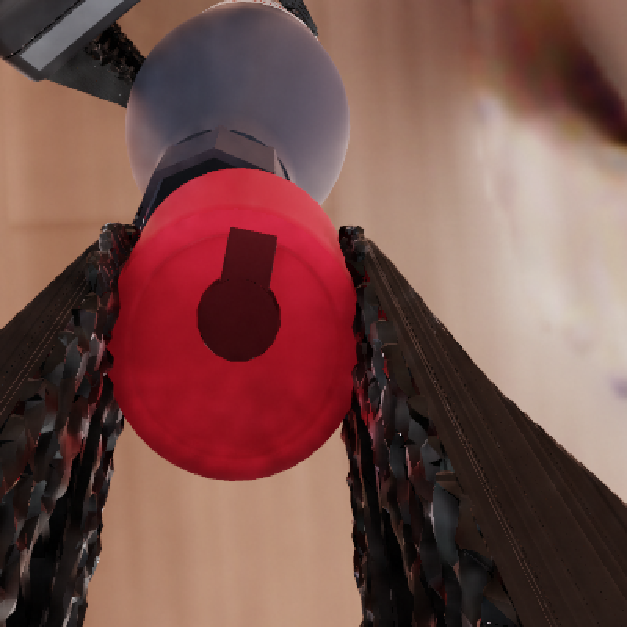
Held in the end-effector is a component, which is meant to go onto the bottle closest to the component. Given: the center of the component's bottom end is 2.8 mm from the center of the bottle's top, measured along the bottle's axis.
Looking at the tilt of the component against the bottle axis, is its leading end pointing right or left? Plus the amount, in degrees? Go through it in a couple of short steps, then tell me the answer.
Leading end at [239, 276]
10 mm back along its center line: [236, 308]
If it were straight, that would be at [236, 311]
The difference has a component of 0.1 px right
At about 7.49 px/mm, that's 0.1 / 7.49 = 0.0 mm
Its back end leans asin(0.0 / 10) = 0° that way
Answer: 0°
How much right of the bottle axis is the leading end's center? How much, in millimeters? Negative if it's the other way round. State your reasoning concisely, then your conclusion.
Leading end at [239, 276], bottle at [213, 235]
Gap along the axis ≈ 2.8 mm
Pushed straight on, it lands at [240, 267]
Its miss has a component of 31.4 px right
Scale that way ≈ 6.5 px/mm
Offset = 31.4 / 6.5 = 4.8 mm
Answer: +4.8
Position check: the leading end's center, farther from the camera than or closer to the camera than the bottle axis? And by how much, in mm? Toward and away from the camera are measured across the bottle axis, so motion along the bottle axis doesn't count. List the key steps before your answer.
Leading end at [239, 276], bottle at [213, 235]
Gap along the axis ≈ 2.8 mm
Pushed straight on, it lands at [240, 267]
Its miss has a component of 27.0 px farther from the camera
Scale that way ≈ 6.6 px/mm
Offset = 27.0 / 6.6 = 4.1 mm
Answer: 4.1 mm farther
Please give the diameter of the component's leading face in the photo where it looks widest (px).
222
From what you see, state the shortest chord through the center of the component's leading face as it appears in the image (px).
212
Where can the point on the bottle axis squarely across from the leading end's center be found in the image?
[212, 243]
